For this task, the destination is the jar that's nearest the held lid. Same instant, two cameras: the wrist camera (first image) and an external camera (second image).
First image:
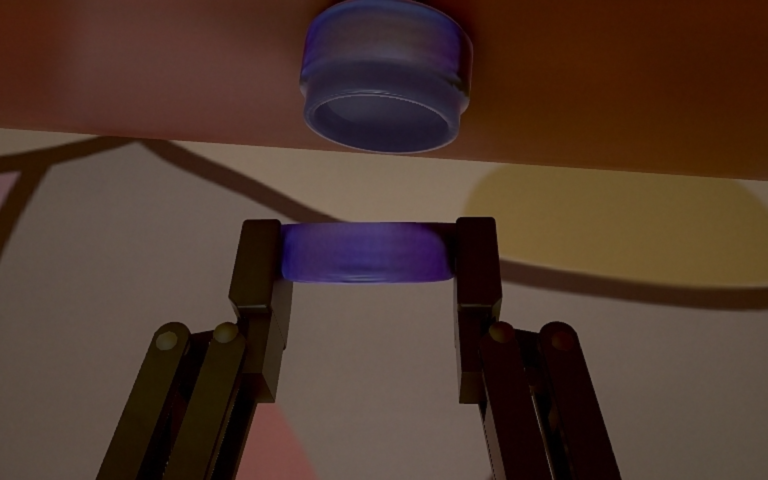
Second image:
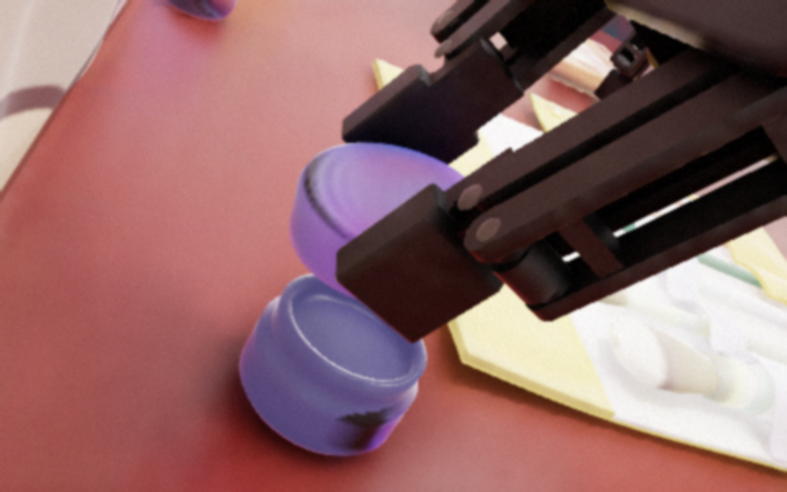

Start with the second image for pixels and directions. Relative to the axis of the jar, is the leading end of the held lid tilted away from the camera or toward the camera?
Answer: Away

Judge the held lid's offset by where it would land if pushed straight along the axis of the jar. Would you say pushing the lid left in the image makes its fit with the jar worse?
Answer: Yes

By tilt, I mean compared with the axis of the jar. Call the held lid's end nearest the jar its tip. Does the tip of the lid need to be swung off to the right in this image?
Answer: No.

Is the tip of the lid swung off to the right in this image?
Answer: Yes.

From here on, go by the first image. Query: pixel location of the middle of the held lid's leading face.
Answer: (370, 224)

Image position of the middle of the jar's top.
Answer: (380, 126)

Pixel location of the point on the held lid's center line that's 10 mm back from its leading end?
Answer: (370, 274)

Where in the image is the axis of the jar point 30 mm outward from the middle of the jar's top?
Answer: (365, 273)

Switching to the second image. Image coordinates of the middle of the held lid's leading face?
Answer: (384, 242)

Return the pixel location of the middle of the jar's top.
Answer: (356, 326)

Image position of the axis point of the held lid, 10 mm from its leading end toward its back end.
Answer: (398, 197)

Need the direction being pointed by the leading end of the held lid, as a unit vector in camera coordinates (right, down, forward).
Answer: [-0.24, 0.77, 0.59]

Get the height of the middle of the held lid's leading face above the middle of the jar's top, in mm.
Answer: 19.4 mm

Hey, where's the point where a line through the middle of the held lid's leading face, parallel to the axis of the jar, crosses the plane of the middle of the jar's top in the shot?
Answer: (339, 319)

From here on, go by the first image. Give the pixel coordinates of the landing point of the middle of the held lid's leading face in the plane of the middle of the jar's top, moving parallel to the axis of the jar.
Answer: (379, 132)
